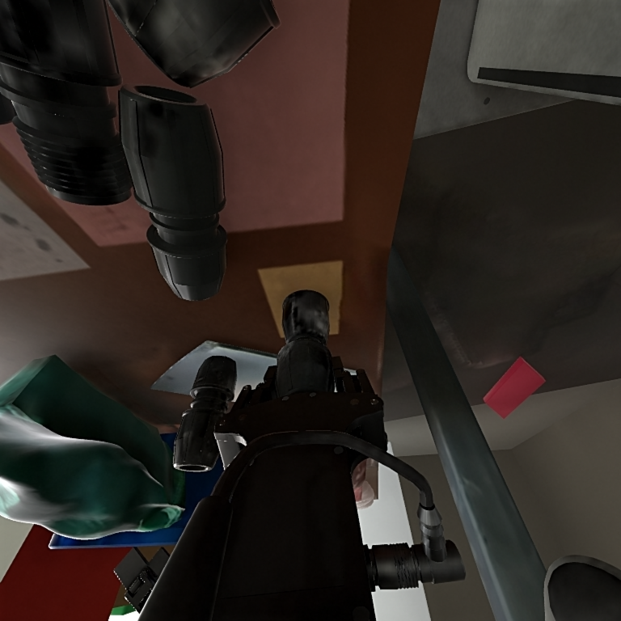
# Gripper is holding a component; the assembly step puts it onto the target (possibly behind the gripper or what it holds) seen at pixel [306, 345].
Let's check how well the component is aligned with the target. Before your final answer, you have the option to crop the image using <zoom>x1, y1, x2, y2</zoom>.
<zoom>260, 300, 390, 430</zoom>
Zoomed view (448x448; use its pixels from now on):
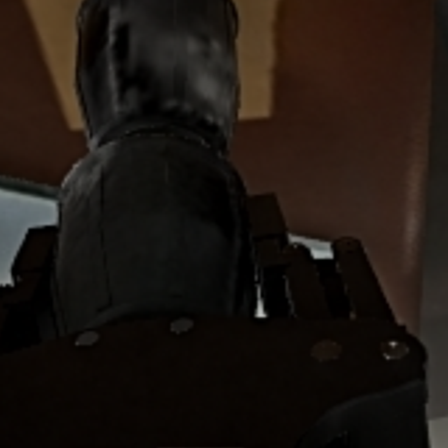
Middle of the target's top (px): [159, 155]
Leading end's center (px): [153, 210]
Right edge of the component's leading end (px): [249, 208]
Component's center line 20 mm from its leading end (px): [155, 270]
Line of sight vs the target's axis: 55°
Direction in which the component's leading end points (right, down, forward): [-0.04, -0.48, 0.88]
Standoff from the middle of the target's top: 13.5 mm
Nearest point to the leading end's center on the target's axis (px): [159, 202]
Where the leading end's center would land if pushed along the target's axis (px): [153, 164]

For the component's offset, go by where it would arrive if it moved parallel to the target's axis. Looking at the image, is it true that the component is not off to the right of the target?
Yes

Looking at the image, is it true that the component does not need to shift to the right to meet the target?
No

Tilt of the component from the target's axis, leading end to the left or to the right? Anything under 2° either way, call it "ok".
ok

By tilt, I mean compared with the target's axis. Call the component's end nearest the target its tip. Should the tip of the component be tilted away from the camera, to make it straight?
No

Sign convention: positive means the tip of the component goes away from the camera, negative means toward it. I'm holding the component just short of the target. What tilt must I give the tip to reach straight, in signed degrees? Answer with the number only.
-18

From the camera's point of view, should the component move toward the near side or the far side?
Toward the near side.

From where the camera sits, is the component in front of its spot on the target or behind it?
behind
